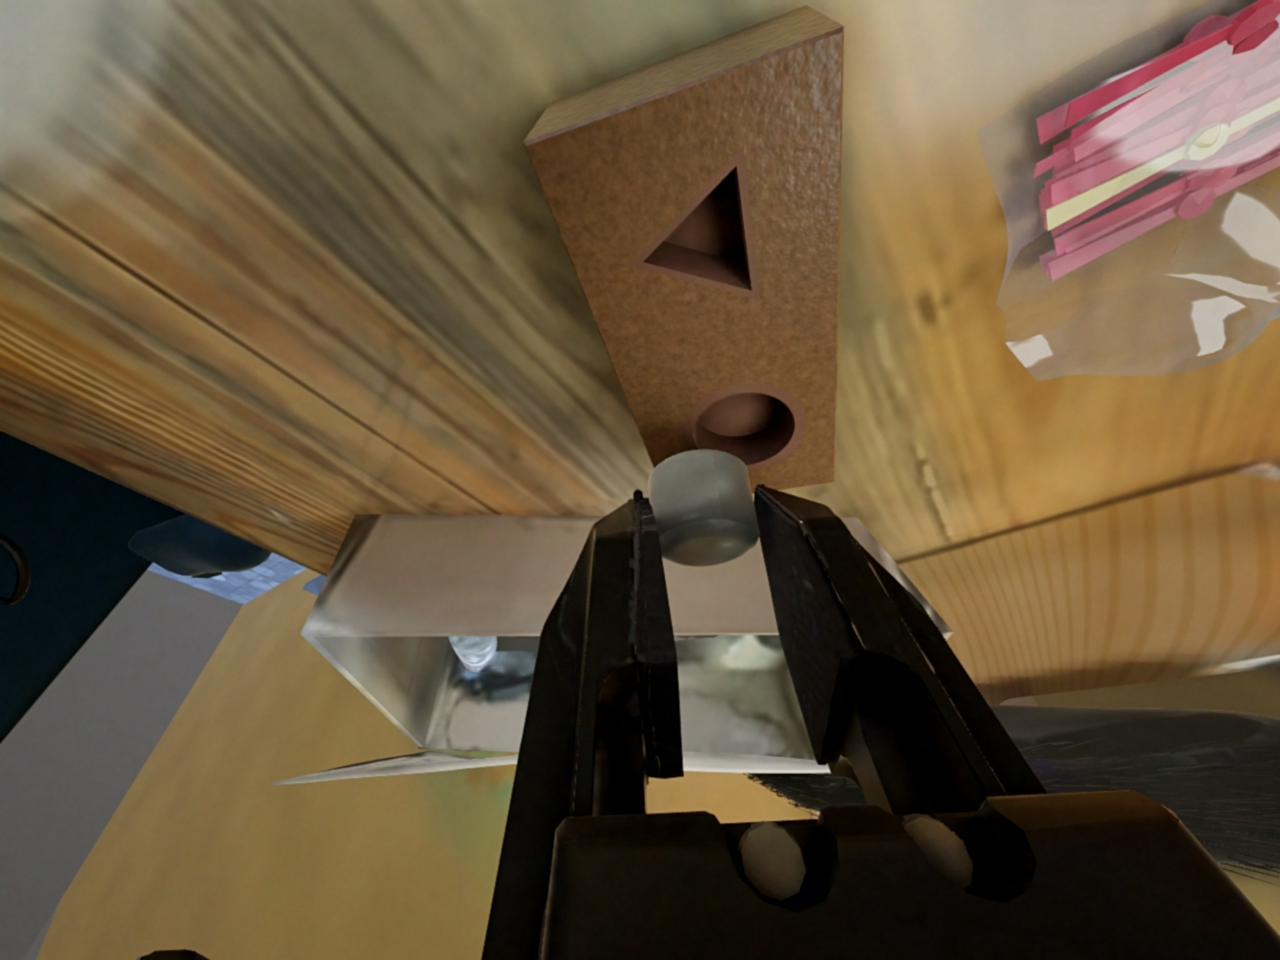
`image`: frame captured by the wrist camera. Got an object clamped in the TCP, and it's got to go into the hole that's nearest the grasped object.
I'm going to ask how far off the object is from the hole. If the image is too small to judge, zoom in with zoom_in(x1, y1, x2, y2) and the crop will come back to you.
zoom_in(530, 330, 820, 620)
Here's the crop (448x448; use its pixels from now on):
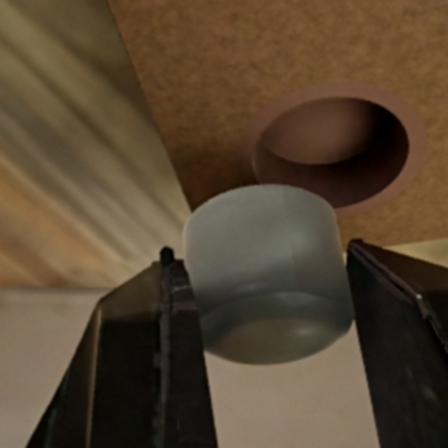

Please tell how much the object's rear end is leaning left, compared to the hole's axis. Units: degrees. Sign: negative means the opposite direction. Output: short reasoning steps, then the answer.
Leading end at (258, 228)
10 mm back along its center line: (266, 289)
If it were straight, that would be at (261, 284)
The difference has a component of 4.0 px right
At about 7.44 px/mm, that's 4.0 / 7.44 = 0.5 mm
Its rear end leans asin(0.5 / 10) = 3° that way, so its leading end points left
Answer: -3

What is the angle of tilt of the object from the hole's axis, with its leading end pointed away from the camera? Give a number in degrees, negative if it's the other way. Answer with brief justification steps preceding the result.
If it were straight, the object would be seen about 49° from end-on
It's seen about 57° from end-on
Its rear end leans 57 - 49 = 8° away from the camera, so its leading end points towards the camera
Answer: -8

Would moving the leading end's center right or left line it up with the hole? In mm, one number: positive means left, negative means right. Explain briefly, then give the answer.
Leading end at (258, 228), hole at (329, 157)
Gap along the axis ≈ 13.2 mm
Pushed straight in, it lands at (255, 163)
Its miss has a component of 73.9 px left
Scale that way ≈ 6.59 px/mm
Offset = 73.9 / 6.59 = 11.2 mm
Answer: -11.2

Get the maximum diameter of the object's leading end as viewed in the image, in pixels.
154

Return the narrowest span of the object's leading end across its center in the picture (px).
83

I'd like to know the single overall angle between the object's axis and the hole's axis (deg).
9
